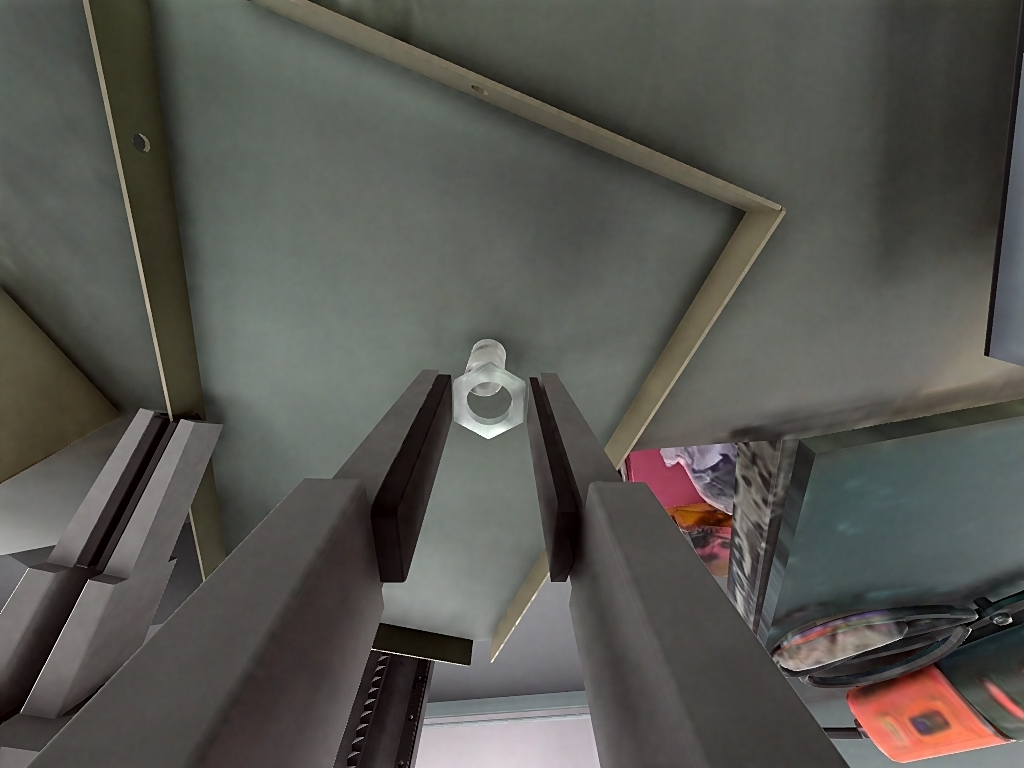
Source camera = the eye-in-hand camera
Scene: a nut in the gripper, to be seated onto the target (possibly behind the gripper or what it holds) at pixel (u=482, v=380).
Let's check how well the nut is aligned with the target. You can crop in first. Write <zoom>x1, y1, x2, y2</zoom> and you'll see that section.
<zoom>440, 330, 570, 460</zoom>
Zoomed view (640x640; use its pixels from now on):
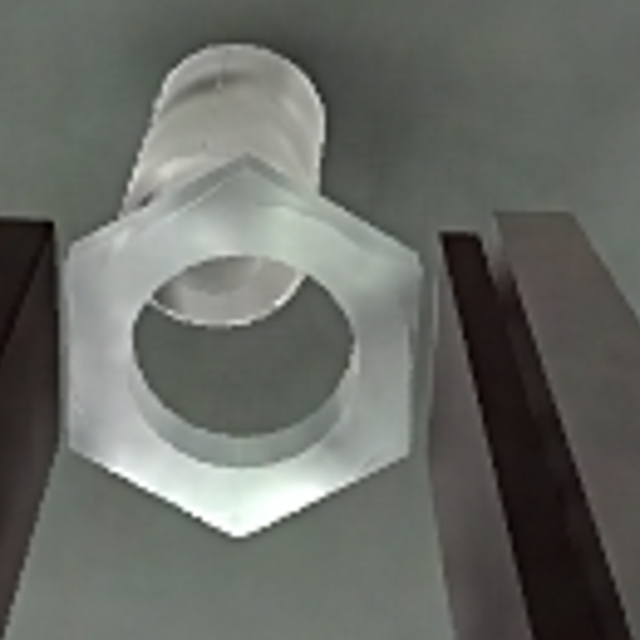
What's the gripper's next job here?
Tilt the nut's back end 2° left and 10° away from the camera, pivoting on its leading end. Move the nut 2.6 mm left. Then push it straight on.
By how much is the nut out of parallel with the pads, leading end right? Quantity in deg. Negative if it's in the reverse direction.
-1
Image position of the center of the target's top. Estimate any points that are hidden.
(211, 248)
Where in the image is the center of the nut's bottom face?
(243, 336)
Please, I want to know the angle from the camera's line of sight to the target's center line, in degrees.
29
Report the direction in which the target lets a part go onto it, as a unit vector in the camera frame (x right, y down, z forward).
[0.03, -0.48, 0.88]
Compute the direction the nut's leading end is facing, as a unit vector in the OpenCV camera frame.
[-0.05, -0.34, 0.94]
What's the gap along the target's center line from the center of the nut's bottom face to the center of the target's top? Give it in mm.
8.9 mm
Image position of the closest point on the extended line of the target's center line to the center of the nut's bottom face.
(192, 331)
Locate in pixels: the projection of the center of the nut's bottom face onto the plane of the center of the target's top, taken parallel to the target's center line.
(257, 253)
